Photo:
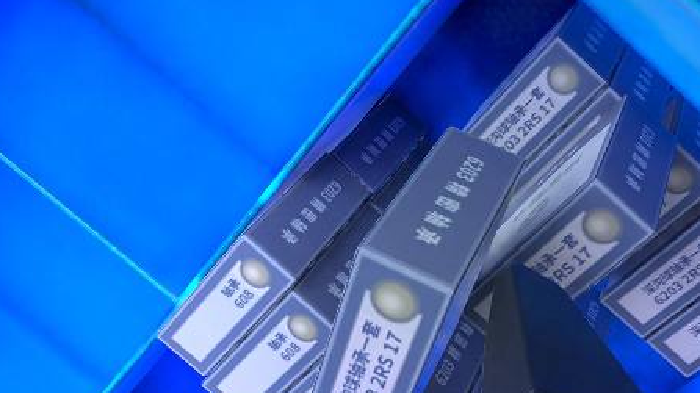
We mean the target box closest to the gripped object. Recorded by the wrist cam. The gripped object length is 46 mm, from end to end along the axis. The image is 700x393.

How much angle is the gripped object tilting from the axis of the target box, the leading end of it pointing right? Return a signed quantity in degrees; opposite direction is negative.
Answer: 0

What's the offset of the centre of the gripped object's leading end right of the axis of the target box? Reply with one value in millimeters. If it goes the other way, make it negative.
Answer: -2.0

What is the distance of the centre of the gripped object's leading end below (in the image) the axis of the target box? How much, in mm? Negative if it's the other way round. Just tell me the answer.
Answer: +4.9

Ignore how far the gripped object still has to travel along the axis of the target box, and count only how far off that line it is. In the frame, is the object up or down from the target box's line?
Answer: It's down from the line in the frame.

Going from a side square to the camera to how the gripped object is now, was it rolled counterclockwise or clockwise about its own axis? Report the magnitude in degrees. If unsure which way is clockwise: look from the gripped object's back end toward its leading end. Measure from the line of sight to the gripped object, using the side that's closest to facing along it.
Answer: Counterclockwise, 8°

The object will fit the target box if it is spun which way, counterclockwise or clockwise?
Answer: clockwise

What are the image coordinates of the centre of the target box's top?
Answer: (518, 123)

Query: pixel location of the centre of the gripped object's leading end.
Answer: (452, 233)

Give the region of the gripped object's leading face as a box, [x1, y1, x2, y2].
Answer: [387, 123, 528, 329]

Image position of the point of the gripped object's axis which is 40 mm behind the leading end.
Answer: (380, 352)

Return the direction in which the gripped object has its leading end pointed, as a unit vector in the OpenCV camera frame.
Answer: [0.29, -0.50, 0.82]

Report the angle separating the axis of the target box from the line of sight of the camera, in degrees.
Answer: 26°

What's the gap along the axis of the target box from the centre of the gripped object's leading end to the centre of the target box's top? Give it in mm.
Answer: 47.0 mm

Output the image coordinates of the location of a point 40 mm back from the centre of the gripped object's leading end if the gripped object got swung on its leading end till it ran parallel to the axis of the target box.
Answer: (379, 349)

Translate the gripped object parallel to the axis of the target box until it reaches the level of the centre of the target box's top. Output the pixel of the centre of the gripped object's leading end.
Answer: (510, 141)

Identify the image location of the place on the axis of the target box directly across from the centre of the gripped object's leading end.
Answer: (462, 213)
